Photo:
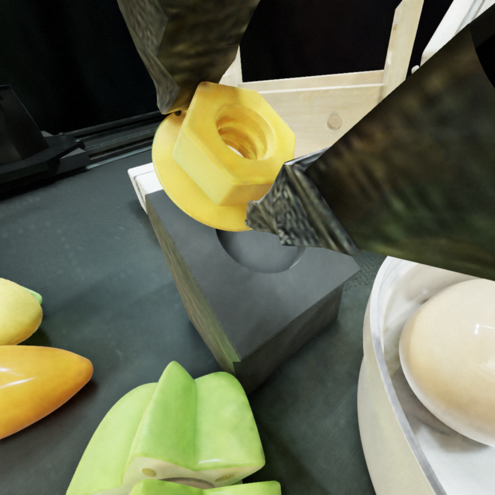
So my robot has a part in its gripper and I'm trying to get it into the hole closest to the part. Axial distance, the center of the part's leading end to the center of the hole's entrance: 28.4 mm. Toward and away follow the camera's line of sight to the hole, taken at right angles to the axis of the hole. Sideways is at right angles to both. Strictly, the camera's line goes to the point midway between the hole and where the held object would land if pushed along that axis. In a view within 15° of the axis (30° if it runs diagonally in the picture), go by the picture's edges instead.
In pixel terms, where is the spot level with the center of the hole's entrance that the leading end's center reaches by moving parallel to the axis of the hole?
(207, 222)

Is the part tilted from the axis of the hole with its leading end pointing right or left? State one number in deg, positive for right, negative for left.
-9.8

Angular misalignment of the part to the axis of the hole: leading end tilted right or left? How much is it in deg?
9.8 degrees left

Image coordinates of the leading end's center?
(225, 167)

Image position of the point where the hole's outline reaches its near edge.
(244, 267)

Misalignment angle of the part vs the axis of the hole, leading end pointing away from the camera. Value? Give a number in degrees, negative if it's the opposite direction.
+0.1

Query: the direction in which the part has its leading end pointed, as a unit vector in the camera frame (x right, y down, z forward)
[-0.44, 0.31, 0.84]

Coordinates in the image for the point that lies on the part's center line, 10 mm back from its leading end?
(242, 139)

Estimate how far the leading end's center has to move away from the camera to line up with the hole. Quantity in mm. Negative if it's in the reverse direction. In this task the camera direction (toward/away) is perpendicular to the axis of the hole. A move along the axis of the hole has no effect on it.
+9.7

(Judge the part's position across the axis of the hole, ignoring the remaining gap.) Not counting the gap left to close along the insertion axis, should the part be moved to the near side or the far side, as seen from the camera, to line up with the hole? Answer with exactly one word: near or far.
far

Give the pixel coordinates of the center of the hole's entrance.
(263, 226)

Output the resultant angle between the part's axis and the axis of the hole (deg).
9.8
